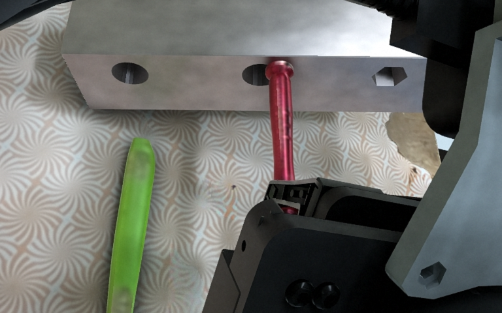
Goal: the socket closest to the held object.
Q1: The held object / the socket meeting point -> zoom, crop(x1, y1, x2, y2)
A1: crop(190, 20, 320, 150)
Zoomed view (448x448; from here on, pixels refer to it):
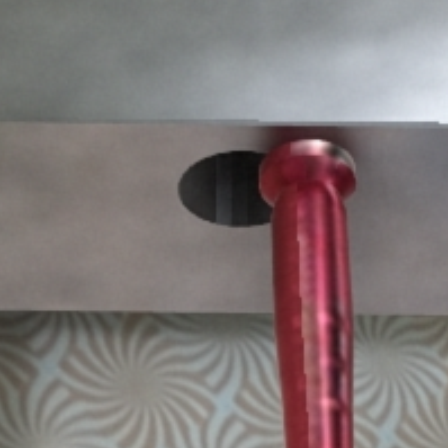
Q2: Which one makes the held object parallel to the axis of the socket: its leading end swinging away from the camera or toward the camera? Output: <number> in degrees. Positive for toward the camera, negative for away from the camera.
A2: 1.4
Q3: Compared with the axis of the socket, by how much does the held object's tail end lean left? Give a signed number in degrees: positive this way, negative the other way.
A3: -0.8
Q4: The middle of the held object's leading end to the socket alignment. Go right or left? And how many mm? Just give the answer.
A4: Left, 9 mm
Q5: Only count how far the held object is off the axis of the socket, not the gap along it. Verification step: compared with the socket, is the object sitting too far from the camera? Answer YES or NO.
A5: NO
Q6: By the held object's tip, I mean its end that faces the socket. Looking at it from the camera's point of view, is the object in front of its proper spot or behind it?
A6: front
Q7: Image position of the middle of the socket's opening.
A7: [240, 190]
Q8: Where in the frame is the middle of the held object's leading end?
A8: [306, 165]
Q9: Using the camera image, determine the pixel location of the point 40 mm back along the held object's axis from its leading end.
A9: [317, 411]
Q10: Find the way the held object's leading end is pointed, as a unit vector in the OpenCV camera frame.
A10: [-0.01, -0.88, 0.48]
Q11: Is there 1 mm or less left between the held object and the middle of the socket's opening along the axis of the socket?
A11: Yes
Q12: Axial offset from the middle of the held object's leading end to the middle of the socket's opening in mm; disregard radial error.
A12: 1 mm
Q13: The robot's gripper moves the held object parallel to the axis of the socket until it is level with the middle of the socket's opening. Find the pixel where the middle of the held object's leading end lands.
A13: [306, 160]
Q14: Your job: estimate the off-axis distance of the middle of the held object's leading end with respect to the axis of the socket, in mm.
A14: 11 mm
